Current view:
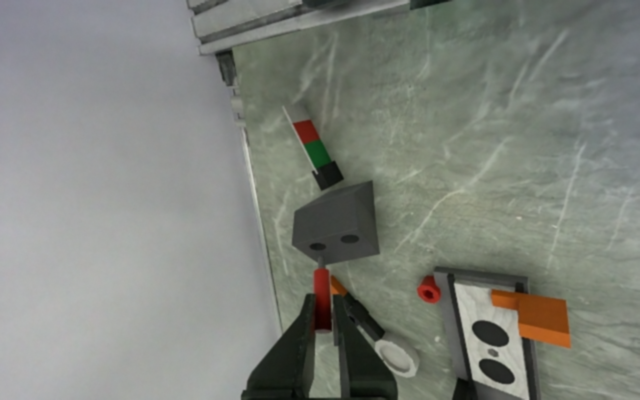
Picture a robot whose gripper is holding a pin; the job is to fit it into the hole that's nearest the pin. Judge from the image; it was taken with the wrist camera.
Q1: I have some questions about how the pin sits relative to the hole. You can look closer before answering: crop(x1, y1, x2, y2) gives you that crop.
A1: crop(260, 210, 370, 320)
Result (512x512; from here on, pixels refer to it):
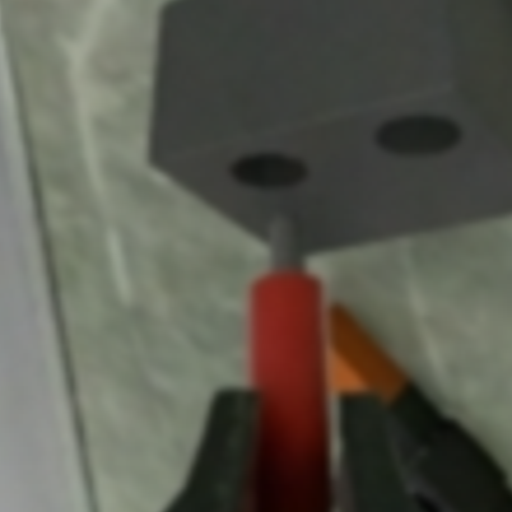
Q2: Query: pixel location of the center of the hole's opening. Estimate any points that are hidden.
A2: (269, 171)
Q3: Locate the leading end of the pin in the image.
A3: (287, 215)
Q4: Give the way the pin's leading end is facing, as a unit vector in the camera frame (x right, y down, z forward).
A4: [-0.01, -0.76, 0.65]
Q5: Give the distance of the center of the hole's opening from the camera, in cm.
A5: 21.3 cm
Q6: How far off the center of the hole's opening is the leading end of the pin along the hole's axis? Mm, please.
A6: 10.4 mm
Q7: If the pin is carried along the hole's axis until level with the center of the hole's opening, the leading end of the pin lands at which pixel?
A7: (287, 160)
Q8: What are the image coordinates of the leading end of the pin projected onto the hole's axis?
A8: (268, 225)
